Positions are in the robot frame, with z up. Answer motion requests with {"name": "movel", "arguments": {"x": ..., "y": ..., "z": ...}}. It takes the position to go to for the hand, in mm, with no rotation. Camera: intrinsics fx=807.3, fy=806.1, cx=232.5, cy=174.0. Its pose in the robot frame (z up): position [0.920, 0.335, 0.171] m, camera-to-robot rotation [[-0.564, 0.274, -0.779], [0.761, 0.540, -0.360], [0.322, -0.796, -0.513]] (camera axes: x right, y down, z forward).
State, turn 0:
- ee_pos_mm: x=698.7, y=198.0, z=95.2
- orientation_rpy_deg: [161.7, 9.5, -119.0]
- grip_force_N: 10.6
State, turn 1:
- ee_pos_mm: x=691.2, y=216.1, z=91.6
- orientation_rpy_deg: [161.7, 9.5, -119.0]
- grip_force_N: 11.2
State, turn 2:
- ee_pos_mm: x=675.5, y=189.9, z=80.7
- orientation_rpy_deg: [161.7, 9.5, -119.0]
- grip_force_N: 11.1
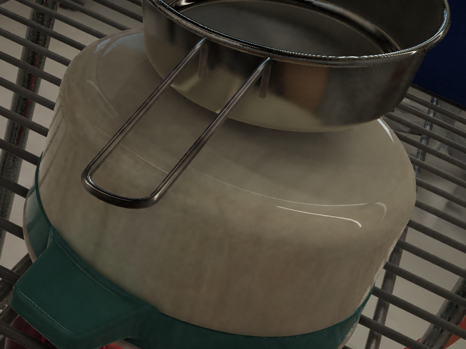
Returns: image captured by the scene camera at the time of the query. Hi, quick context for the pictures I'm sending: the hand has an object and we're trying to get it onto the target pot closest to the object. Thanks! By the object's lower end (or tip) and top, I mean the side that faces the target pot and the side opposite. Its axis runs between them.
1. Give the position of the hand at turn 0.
x=698.7, y=198.0, z=95.2
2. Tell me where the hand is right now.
x=675.5, y=189.9, z=80.7
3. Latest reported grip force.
11.1 N
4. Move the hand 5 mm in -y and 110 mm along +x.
{"name": "movel", "arguments": {"x": 785.5, "y": 184.9, "z": 80.7}}
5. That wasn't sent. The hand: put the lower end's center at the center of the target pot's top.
{"name": "movel", "arguments": {"x": 688.4, "y": 195.0, "z": 67.9}}
